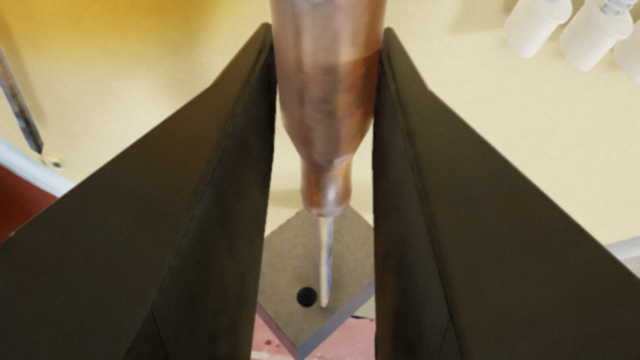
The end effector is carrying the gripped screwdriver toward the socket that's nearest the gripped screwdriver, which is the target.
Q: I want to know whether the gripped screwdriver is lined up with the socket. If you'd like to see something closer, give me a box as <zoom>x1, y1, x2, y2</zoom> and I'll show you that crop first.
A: <zoom>270, 230, 380, 340</zoom>
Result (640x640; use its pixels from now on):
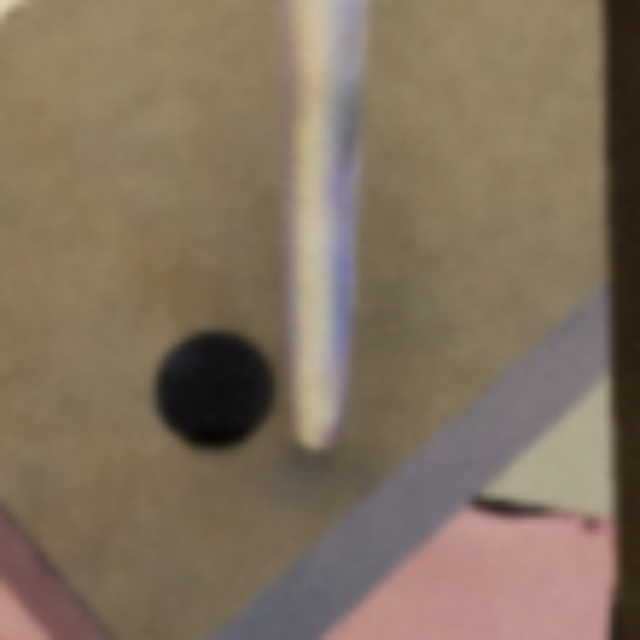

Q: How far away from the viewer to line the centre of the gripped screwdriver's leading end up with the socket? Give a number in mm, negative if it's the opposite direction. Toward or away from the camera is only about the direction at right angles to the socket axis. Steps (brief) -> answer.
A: Leading end at [317, 420], socket at [214, 388]
Gap along the axis ≈ 1.5 mm
Pushed straight in, it lands at [317, 427]
Its miss has a component of 39.5 px toward the viewer
Scale that way ≈ 13.71 px/mm
Offset = 39.5 / 13.71 = 2.9 mm
=> 2.9

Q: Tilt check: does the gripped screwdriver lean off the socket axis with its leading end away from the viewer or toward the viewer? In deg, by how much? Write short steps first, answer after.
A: Leading end at [317, 420]
50 mm back along its center line: [323, 69]
If it were straight, that would be at [331, 117]
The difference has a component of 48.4 px away from the viewer
At about 16.44 px/mm, that's 48.4 / 16.44 = 2.9 mm
Its tail end leans asin(2.9 / 50) = 3° that way, so its leading end points toward the viewer
=> 3° toward

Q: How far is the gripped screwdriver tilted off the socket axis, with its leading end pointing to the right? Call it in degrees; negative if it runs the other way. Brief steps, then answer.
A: Leading end at [317, 420]
50 mm back along its center line: [323, 69]
If it were straight, that would be at [331, 117]
The difference has a component of 7.3 px to the left
At about 18.02 px/mm, that's 7.3 / 18.02 = 0.4 mm
Its tail end leans asin(0.4 / 50) = 0° that way
=> 0

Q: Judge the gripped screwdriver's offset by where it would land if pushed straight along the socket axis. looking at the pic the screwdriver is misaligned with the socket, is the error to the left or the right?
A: to the right

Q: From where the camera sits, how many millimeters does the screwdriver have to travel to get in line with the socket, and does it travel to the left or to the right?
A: 7.3 mm, to the left
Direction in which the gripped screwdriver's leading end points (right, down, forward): [0.00, 0.60, 0.80]
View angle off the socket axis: 20°
